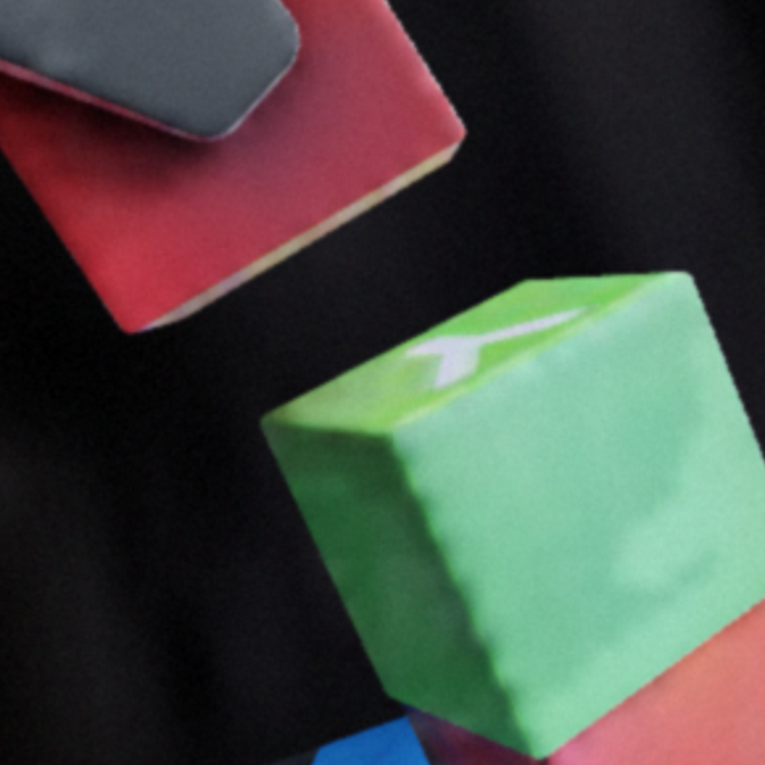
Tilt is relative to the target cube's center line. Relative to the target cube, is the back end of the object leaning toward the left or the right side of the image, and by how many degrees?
Toward the left side, 9 degrees
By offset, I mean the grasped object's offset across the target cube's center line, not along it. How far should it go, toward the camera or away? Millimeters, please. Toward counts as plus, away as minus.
+3.1 mm
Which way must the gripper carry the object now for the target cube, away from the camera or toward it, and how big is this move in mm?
Toward the camera, 3.1 mm.
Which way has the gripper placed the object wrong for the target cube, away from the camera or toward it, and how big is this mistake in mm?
Away from the camera, 3.1 mm.
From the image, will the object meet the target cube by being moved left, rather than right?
No
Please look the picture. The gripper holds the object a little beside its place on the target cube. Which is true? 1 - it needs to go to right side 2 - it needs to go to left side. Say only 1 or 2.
1
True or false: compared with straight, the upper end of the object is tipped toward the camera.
False
